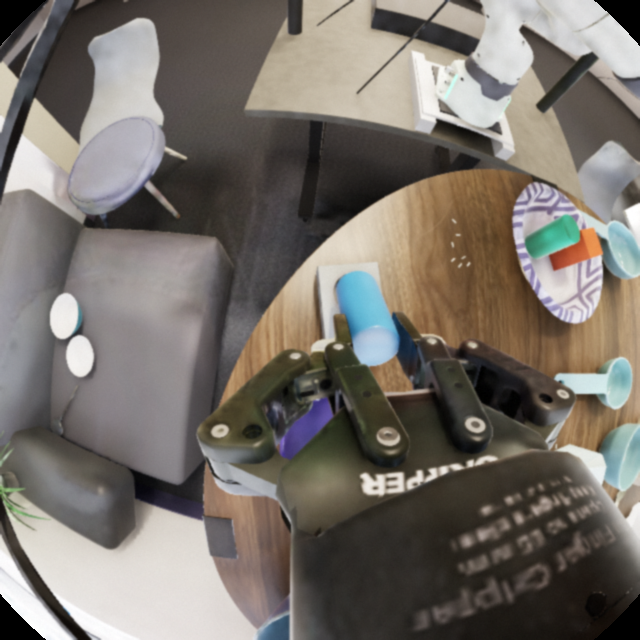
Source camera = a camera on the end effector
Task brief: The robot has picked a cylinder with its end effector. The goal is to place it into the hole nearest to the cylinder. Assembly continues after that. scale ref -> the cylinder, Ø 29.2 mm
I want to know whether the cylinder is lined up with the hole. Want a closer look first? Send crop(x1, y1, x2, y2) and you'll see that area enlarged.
crop(210, 180, 410, 380)
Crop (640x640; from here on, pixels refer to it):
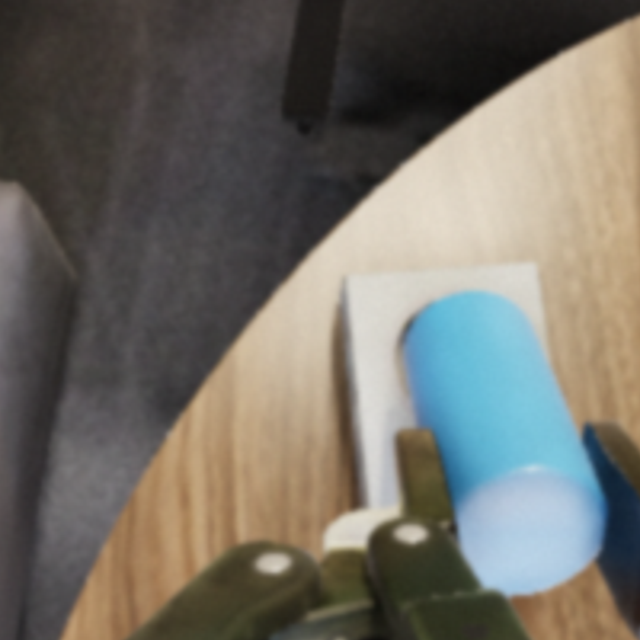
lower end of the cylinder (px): [469, 348]
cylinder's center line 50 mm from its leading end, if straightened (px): [524, 286]
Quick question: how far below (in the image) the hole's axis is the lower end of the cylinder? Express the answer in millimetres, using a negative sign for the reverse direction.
0.4
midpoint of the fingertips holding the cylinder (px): [505, 474]
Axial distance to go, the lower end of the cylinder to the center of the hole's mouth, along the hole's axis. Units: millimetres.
Can't tell exactly from this far: probably 11 to 33 mm. A closer look would help.
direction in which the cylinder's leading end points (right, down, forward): [-0.06, -0.61, 0.79]
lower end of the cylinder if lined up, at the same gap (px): [469, 346]
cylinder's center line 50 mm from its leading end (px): [514, 498]
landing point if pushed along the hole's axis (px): [457, 361]
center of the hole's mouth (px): [458, 359]
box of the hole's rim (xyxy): [394, 297, 520, 423]
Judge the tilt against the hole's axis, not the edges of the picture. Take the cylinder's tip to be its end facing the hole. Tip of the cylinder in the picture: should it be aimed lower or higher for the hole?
lower
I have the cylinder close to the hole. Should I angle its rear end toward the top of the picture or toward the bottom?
Top
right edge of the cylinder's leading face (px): [534, 349]
